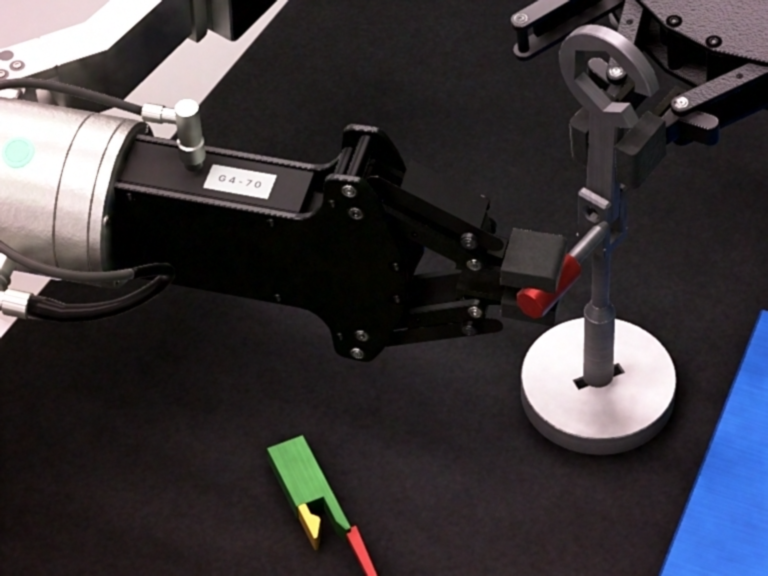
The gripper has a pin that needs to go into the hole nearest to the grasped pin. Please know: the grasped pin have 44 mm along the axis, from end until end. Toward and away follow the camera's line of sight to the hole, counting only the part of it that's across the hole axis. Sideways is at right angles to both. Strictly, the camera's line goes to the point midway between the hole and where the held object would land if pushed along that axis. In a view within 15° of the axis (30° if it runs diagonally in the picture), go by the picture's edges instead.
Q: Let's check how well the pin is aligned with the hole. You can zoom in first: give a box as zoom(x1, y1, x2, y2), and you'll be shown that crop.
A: zoom(530, 180, 670, 320)
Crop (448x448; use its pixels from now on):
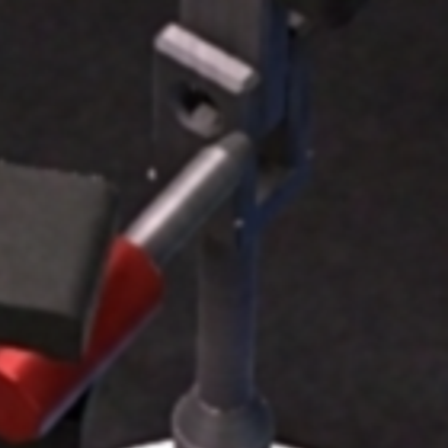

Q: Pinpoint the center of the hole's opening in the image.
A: (196, 108)

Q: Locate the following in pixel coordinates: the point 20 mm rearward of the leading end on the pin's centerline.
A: (133, 259)

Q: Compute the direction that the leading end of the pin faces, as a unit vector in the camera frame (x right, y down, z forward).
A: [0.61, -0.61, 0.51]

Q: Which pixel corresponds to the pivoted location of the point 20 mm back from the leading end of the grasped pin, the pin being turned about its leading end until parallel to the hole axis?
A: (124, 260)

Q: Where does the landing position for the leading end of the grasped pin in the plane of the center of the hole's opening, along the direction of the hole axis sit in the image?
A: (255, 130)

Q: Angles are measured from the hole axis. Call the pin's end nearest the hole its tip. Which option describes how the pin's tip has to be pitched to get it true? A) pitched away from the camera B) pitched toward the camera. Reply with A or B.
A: B

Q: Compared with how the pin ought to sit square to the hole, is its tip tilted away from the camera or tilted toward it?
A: Away from the camera

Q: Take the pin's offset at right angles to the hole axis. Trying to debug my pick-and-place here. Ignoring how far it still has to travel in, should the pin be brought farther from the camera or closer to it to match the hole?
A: Farther

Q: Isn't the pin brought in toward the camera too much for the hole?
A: Yes

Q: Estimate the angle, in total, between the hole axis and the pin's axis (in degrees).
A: 4
